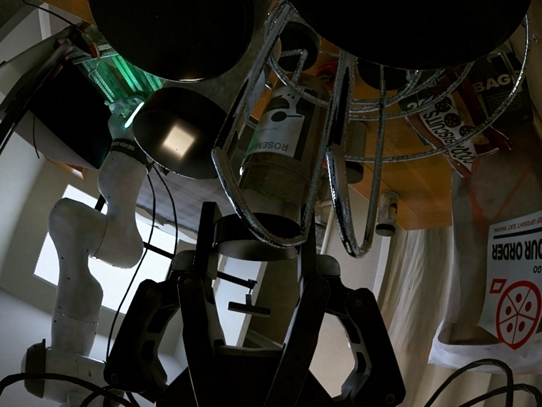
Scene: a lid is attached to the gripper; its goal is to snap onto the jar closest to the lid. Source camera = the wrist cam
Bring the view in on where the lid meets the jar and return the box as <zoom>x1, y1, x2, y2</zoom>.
<zoom>200, 160, 340, 300</zoom>
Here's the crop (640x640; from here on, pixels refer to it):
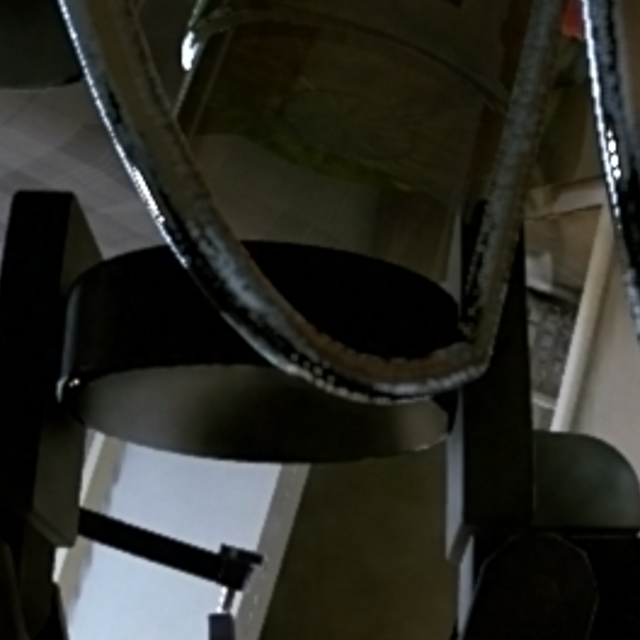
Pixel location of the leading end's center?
(264, 316)
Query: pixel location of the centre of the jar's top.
(344, 121)
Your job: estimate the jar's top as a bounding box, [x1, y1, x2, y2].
[200, 38, 495, 190]
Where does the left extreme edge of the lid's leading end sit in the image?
(67, 298)
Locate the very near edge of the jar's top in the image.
(366, 52)
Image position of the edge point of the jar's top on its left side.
(196, 75)
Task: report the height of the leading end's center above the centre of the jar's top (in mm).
26.1
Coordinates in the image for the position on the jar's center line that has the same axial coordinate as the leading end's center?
(281, 321)
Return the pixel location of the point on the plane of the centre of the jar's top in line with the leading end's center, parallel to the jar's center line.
(327, 116)
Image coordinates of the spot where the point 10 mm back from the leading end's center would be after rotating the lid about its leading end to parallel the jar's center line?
(238, 398)
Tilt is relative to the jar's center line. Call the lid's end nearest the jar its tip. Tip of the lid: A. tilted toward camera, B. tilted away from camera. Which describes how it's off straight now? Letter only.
B
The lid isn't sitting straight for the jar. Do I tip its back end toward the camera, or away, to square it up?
Away
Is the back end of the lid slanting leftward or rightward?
It slants rightward.
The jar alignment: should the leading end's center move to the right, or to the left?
Right
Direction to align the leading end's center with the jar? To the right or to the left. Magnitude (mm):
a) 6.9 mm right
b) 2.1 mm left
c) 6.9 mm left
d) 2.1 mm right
d
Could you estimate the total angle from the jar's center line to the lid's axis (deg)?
15
